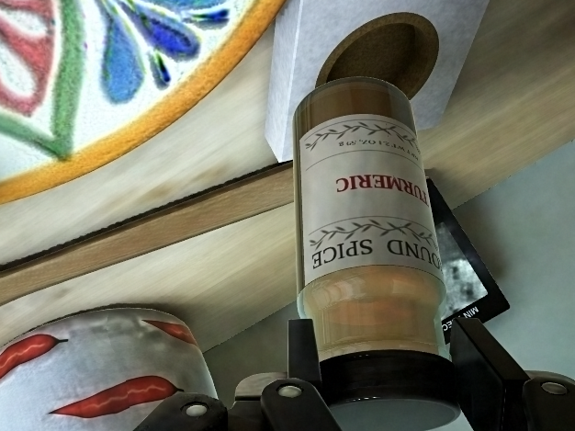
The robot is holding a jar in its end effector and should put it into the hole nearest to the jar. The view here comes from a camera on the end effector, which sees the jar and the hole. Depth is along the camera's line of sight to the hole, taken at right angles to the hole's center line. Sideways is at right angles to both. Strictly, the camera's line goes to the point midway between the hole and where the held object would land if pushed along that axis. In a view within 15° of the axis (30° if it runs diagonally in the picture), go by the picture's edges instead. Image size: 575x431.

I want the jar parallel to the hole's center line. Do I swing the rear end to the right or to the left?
Right

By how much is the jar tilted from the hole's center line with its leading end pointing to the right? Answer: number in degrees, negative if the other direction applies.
20

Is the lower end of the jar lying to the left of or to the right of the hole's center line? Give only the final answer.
Left

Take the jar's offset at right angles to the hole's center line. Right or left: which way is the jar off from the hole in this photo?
It's off to the left.
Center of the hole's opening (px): (377, 74)
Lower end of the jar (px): (351, 117)
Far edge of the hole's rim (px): (396, 103)
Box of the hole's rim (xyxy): [324, 23, 429, 119]
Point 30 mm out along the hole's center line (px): (414, 123)
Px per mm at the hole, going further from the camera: 1.6
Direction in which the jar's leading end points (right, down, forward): [-0.01, -0.83, 0.55]
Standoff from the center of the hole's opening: 17.2 mm
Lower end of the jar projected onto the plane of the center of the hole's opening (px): (332, 89)
